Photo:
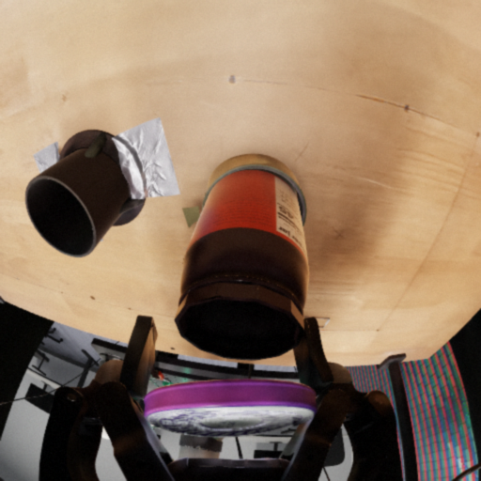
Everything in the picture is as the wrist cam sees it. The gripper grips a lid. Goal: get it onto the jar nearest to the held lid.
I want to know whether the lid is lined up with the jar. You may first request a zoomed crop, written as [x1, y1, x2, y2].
[50, 190, 330, 470]
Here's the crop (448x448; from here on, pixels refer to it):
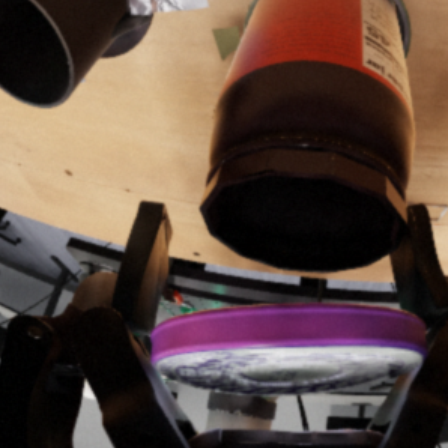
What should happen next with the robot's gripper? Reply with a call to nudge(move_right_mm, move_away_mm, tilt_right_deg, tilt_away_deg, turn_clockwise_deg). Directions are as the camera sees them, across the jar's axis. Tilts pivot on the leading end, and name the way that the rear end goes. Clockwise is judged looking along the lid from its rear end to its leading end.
nudge(-0.6, 0.5, -9, 3, 0)
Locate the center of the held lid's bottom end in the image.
(289, 349)
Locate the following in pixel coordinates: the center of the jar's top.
(300, 232)
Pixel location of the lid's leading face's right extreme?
(419, 337)
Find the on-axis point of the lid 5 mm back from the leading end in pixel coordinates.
(290, 367)
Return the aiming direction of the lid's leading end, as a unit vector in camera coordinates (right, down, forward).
[-0.06, -0.60, 0.80]
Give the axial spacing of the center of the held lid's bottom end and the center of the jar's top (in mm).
35.0
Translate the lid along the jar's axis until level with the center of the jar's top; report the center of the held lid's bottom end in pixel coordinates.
(303, 232)
